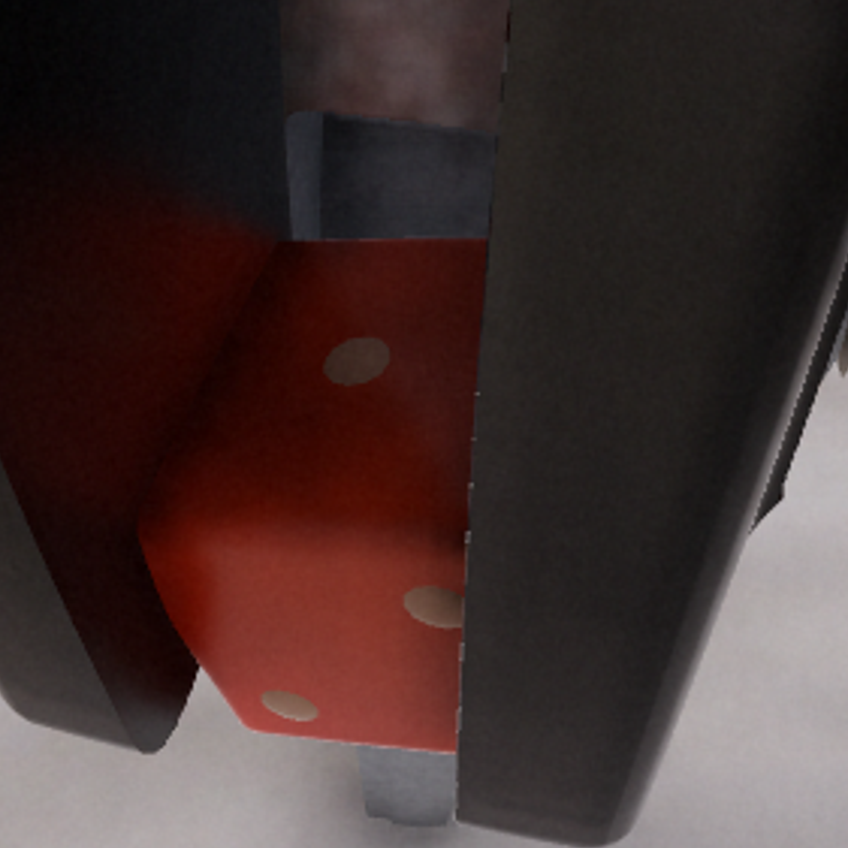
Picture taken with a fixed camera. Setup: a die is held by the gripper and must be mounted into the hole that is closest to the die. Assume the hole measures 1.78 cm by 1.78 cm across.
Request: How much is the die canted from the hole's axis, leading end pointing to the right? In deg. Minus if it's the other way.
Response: +6

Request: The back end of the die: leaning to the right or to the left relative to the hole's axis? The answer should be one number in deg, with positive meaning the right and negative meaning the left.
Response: -6

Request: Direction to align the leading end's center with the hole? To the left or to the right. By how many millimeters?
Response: left, 0.2 mm

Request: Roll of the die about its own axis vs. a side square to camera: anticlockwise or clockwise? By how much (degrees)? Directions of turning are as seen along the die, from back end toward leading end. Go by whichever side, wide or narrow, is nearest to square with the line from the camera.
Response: anticlockwise, 23°

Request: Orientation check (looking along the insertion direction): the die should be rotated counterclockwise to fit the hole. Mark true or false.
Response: False

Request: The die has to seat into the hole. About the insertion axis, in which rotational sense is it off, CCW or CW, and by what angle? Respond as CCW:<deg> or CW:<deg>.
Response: CCW:15

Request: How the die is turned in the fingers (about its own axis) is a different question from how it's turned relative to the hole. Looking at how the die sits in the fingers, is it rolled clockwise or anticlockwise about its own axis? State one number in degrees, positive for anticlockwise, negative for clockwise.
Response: +12

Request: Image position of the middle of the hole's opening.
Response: (454, 275)

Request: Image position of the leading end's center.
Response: (443, 364)

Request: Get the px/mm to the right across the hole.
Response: 19.7

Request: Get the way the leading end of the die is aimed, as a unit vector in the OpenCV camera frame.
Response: [0.10, -0.75, 0.65]

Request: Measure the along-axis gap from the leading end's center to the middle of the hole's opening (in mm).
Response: 6.4 mm

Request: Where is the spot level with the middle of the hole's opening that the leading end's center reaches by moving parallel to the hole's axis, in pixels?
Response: (459, 275)
